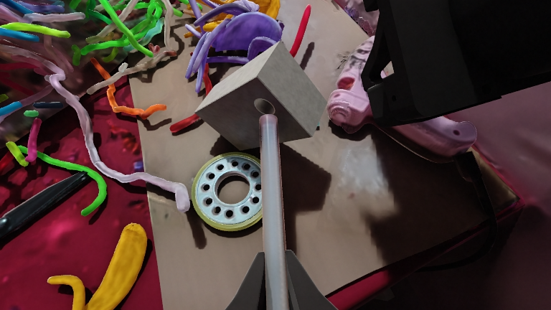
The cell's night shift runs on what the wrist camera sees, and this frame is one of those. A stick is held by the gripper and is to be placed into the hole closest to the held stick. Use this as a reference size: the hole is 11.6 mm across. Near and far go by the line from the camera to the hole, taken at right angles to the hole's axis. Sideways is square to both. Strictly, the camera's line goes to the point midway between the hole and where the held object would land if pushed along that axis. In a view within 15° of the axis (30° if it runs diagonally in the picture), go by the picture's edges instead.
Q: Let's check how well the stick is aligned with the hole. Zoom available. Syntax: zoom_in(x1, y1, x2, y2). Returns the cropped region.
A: zoom_in(210, 70, 330, 190)
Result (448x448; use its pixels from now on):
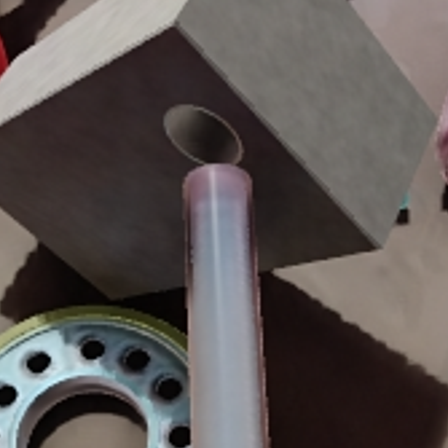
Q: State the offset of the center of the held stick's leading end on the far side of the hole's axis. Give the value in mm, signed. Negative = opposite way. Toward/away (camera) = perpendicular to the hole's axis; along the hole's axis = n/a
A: +0.7
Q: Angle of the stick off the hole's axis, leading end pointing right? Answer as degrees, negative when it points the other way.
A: -27
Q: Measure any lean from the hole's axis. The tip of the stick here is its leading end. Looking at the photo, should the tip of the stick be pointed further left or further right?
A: It should be pointed further right.
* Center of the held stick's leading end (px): x=217, y=182
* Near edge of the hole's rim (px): x=214, y=116
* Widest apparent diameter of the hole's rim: 79 px
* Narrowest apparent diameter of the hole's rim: 45 px
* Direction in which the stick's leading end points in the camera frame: [-0.05, -0.92, 0.39]
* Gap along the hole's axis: 5.0 mm
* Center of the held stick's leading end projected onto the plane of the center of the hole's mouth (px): x=231, y=157
